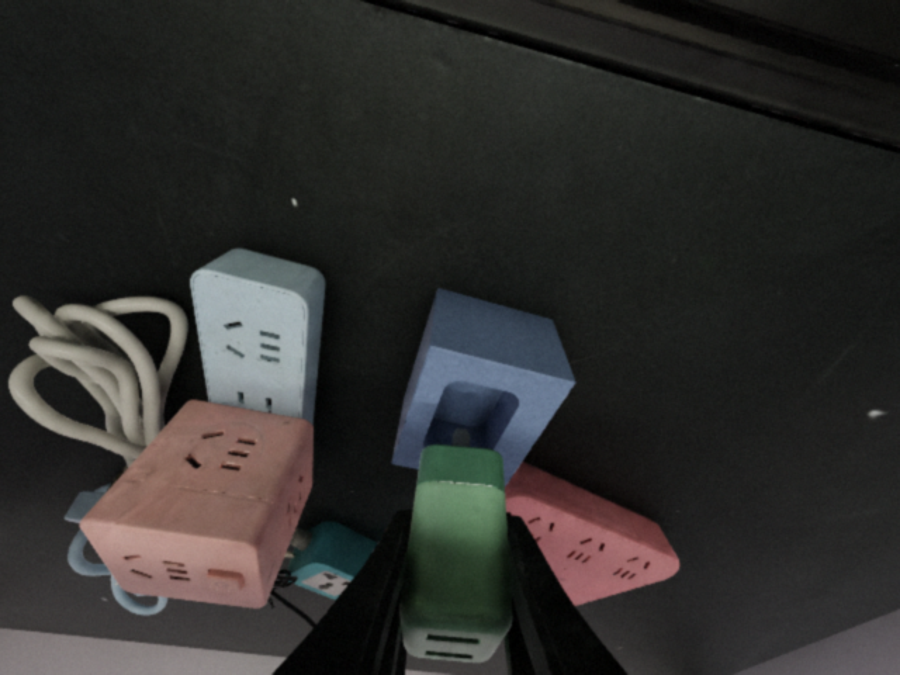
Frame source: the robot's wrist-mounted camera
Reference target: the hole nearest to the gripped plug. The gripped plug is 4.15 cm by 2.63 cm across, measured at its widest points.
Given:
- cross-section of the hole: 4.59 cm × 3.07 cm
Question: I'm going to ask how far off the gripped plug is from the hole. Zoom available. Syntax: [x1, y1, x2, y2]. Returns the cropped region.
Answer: [240, 165, 750, 675]
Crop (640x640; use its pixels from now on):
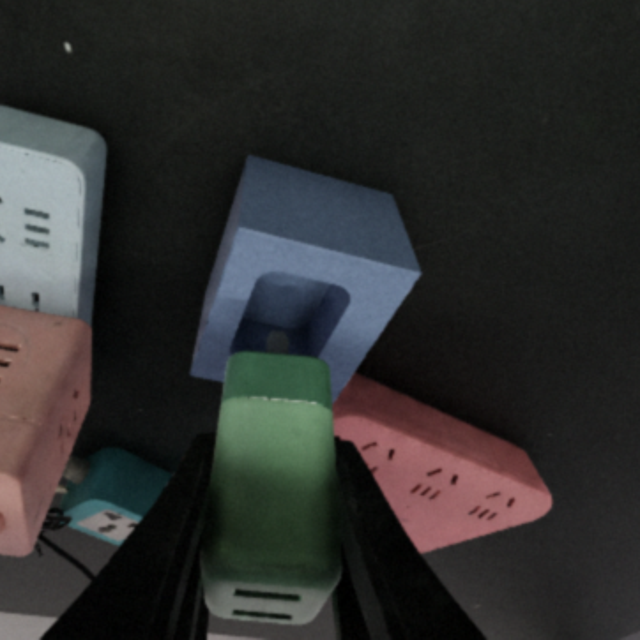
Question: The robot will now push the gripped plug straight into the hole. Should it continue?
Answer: No. Tilt the gripped plug's tail end 4° to the near side, pivoting on its leading end. Roll it 13° clockwise, as seen from its tail end. Move the gripped plug 3.3 mm right and 5.1 mm to the far side. Then slide it straight in.
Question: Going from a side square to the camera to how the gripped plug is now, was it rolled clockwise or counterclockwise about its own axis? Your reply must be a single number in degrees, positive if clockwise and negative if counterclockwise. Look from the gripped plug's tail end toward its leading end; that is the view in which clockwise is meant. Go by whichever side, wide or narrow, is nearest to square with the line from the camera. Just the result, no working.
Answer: +3
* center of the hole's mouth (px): (286, 327)
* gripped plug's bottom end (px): (276, 344)
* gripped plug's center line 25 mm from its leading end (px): (272, 426)
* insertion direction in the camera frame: [0.03, -0.58, 0.82]
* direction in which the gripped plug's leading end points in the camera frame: [0.06, -0.64, 0.77]
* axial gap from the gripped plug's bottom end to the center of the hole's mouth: 11.4 mm
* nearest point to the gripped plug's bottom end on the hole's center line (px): (286, 355)
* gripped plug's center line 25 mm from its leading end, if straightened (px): (275, 422)
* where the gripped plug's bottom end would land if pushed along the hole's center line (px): (276, 316)
